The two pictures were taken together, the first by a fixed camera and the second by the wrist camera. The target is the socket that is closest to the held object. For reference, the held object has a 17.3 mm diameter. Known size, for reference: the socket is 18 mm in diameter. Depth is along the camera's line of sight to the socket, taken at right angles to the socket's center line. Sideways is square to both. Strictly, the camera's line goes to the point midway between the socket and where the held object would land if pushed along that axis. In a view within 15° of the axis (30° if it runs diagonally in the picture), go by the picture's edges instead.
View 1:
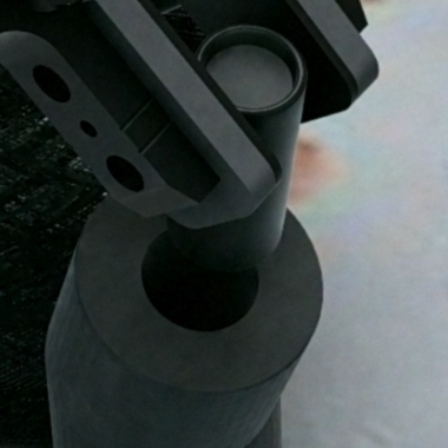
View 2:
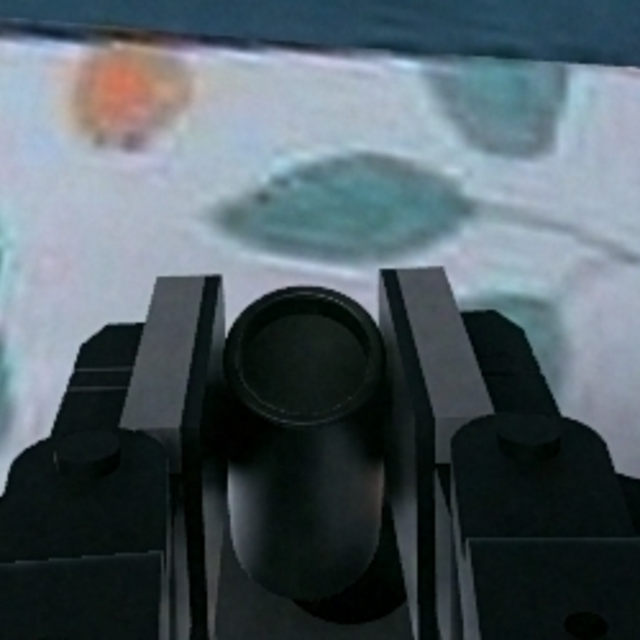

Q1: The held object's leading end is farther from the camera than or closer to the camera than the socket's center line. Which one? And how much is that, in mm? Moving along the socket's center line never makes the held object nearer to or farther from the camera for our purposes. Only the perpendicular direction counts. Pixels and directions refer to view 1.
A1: farther, 5.5 mm

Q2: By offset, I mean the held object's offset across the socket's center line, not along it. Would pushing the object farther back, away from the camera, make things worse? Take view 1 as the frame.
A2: Yes

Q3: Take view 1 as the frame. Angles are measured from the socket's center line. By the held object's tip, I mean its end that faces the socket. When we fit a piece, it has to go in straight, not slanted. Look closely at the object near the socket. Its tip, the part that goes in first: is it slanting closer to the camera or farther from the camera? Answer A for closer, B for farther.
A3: A

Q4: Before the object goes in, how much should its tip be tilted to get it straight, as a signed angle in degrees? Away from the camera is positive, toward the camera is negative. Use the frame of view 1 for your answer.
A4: +3°

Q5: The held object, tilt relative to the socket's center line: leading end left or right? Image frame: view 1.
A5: right

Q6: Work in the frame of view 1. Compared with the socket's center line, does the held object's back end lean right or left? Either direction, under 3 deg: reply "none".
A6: left
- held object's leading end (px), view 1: (224, 223)
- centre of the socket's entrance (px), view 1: (200, 276)
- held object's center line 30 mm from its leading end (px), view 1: (243, 107)
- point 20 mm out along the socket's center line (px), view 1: (226, 217)
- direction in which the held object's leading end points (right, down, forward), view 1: [-0.09, 0.56, 0.82]
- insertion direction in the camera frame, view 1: [-0.19, 0.46, 0.86]
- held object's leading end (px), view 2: (305, 528)
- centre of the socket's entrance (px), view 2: (348, 554)
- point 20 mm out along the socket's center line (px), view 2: (353, 455)
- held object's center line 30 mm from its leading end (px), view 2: (304, 400)
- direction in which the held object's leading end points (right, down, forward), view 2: [-0.01, 0.69, 0.73]
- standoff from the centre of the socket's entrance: 8.2 mm
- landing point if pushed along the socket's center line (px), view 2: (305, 566)
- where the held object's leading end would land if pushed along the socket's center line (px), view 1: (213, 247)
